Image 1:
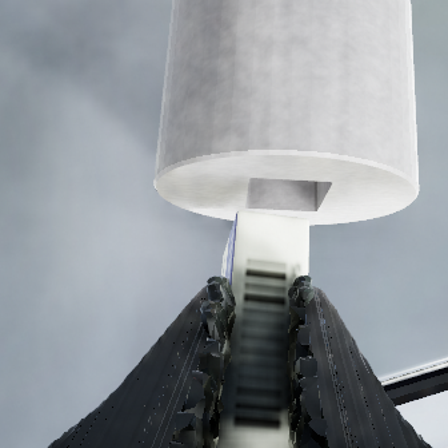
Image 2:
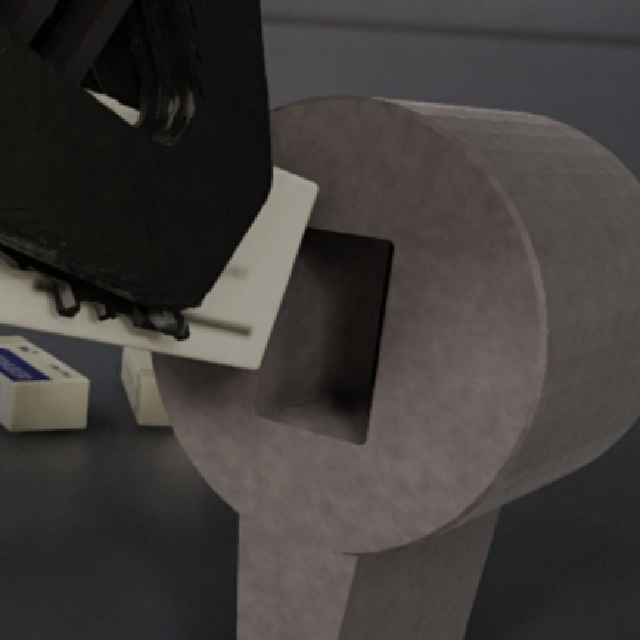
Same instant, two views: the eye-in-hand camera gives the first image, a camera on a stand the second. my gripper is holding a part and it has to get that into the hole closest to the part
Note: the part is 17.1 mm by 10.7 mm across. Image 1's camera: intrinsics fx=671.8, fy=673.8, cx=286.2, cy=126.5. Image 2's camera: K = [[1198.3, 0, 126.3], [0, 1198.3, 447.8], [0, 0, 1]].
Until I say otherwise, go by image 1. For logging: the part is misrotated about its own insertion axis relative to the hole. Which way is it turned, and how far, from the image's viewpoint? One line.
clockwise 5.7 degrees
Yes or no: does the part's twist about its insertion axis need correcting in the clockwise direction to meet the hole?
No
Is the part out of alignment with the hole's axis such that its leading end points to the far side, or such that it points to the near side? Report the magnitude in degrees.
12.6° to the far side
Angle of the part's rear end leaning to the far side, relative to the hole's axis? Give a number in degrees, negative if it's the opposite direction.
-12.6
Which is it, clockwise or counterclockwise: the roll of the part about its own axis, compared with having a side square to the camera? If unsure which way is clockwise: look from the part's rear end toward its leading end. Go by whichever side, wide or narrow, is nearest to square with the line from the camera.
Clockwise
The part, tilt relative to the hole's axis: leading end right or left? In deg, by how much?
1.1° right
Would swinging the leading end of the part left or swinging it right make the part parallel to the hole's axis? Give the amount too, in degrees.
1.1° left
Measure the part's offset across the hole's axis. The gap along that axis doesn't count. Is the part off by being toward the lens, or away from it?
Toward the lens, 7 mm.
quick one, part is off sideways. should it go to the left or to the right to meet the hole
to the right
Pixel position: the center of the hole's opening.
x=286, y=196
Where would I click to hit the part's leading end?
x=264, y=236
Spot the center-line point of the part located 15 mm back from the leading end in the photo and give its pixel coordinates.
x=257, y=334
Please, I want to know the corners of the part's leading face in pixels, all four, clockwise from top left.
x=237, y=208, x=310, y=217, x=287, y=261, x=223, y=254
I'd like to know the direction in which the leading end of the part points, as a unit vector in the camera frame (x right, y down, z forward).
[0.04, -0.83, 0.55]
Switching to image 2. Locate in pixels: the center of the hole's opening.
x=320, y=333
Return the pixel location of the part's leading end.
x=244, y=265
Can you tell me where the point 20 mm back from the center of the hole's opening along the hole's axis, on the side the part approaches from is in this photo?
x=191, y=356
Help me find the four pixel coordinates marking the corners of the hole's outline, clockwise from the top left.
x=275, y=222, x=395, y=240, x=365, y=447, x=253, y=415
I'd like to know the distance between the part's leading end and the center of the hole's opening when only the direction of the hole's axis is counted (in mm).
8
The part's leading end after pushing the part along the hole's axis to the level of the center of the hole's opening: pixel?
x=295, y=260
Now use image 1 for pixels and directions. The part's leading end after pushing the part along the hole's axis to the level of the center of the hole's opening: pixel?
x=266, y=184
